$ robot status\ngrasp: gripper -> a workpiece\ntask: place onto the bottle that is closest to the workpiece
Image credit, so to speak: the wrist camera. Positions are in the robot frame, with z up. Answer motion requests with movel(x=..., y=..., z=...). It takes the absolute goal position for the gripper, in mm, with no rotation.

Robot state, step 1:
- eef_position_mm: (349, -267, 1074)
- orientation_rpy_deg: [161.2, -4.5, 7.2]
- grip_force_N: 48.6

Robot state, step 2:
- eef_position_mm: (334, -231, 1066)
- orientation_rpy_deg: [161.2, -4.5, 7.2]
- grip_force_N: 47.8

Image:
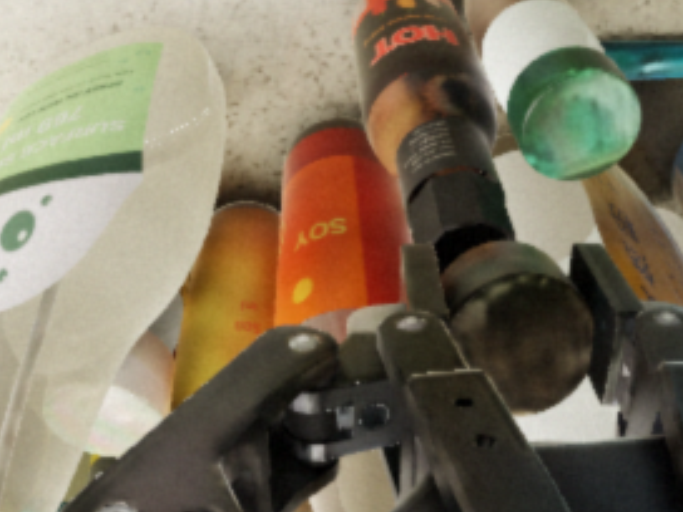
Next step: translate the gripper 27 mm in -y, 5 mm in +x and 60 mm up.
movel(x=339, y=-258, z=1126)
